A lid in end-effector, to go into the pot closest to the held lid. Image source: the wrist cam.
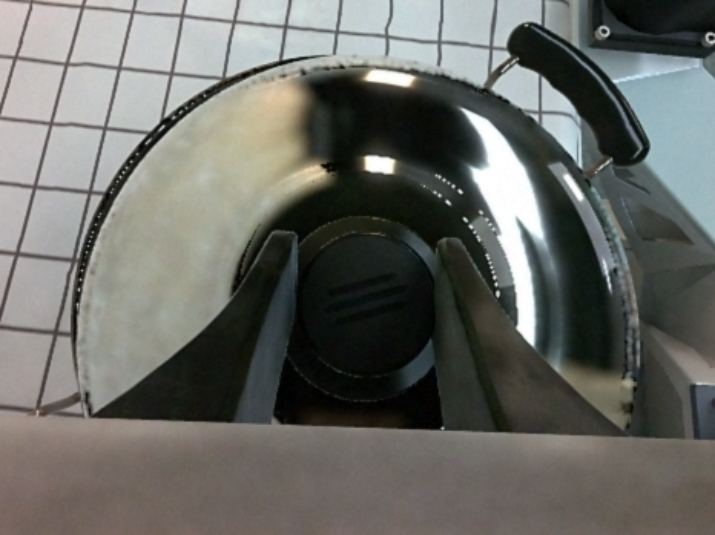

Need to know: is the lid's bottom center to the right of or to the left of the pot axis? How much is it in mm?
right, 12 mm
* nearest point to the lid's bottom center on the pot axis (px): (329, 286)
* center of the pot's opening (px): (331, 288)
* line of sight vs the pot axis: 3.1°
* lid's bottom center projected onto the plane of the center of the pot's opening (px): (359, 307)
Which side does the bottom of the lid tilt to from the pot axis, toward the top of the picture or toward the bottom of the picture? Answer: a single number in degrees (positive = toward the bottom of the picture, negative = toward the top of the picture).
1.2
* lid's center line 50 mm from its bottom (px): (363, 302)
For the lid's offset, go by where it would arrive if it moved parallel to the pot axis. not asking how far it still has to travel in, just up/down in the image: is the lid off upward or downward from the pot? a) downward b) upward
a
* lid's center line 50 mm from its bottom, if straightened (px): (362, 305)
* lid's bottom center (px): (360, 307)
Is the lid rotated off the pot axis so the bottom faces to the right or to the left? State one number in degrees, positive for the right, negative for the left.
-0.4
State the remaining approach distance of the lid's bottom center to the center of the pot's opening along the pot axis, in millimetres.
Can't tell exactly when looking along the axis: about 21 to 46 mm. A side view would help.
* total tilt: 1.2°
